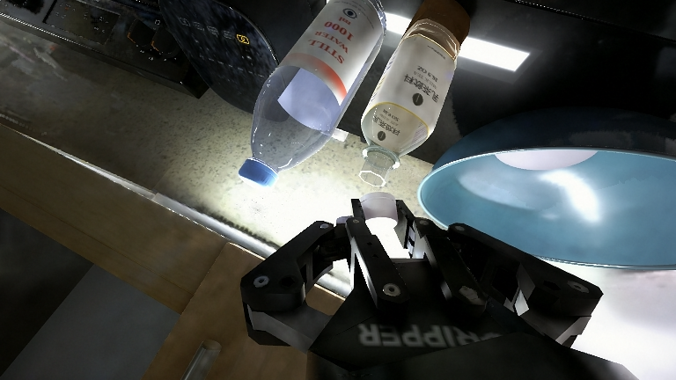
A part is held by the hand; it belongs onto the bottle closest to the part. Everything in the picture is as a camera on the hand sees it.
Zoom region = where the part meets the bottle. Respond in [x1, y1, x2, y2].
[340, 160, 440, 260]
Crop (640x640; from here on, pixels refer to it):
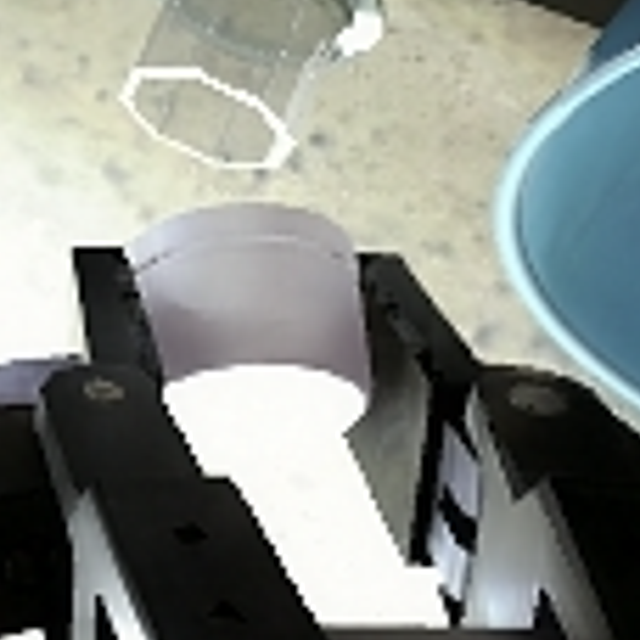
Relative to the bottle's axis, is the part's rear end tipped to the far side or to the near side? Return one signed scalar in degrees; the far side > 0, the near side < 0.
-13
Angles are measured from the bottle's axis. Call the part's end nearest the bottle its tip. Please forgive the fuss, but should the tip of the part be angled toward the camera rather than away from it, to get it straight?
Yes
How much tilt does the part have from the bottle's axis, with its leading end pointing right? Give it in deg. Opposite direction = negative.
-23
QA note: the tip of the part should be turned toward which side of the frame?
Right
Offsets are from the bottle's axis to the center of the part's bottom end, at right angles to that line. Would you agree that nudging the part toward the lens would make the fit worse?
No
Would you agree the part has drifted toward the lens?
No
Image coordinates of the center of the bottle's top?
(204, 120)
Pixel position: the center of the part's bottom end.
(235, 263)
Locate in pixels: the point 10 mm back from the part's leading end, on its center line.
(242, 335)
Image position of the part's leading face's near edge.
(253, 200)
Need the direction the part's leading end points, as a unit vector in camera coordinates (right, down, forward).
[0.01, -0.84, 0.54]
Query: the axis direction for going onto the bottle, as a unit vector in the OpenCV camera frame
[0.41, -0.85, 0.33]
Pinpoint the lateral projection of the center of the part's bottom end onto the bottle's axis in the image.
(159, 224)
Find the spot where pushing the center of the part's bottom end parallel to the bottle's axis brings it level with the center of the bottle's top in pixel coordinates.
(277, 158)
